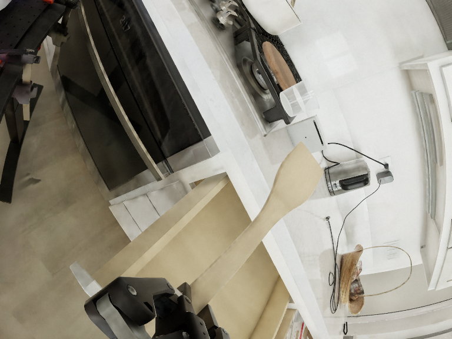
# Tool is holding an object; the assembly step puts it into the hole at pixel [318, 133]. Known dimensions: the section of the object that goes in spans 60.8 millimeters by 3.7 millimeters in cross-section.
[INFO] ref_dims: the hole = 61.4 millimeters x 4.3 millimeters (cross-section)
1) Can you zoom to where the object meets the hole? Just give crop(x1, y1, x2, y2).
crop(190, 50, 430, 290)
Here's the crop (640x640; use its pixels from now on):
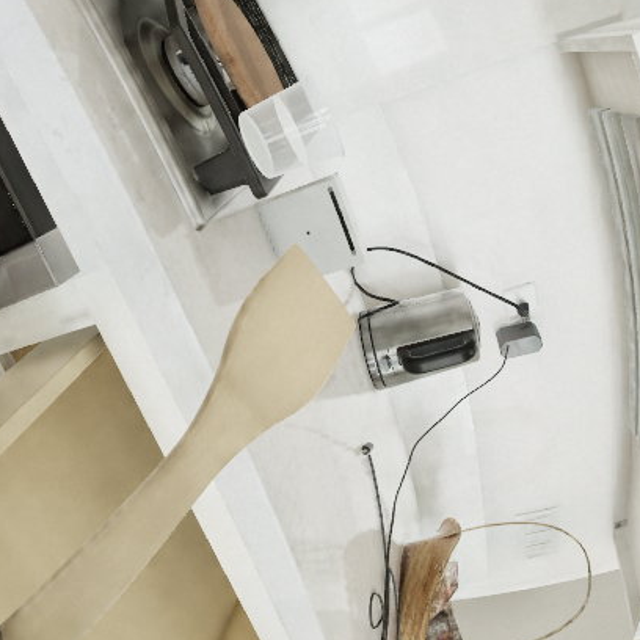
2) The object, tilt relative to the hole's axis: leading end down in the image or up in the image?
up
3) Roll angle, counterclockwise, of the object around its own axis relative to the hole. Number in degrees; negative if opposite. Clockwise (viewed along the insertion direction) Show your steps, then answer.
Across its leading end, its midline runs from (297, 244) to (354, 320)
Matched to the hole, that would run from (307, 240) to (343, 323)
So it's rolled about 16° counterclockwise
Answer: 16
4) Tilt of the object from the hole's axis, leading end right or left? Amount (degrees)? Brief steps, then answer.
Leading end at (326, 283)
50 mm back along its center line: (290, 336)
If it were straight, that would be at (313, 315)
The difference has a component of 20.7 px left
At about 2.01 px/mm, that's 20.7 / 2.01 = 10.3 mm
Its tail end leans asin(10.3 / 50) = 12° that way, so its leading end points right
Answer: right, 12°
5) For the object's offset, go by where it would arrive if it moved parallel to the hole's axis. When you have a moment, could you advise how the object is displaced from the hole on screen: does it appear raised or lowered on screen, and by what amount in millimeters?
Raised, 15.5 mm
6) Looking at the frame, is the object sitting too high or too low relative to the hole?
Too high
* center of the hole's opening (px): (342, 221)
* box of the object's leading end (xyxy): [295, 243, 355, 321]
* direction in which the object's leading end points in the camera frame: [0.65, -0.56, 0.51]
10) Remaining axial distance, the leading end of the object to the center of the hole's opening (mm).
Unclear when looking along the axis: probably 212 to 267 mm. A look from the side would settle it.
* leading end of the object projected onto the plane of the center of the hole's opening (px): (354, 207)
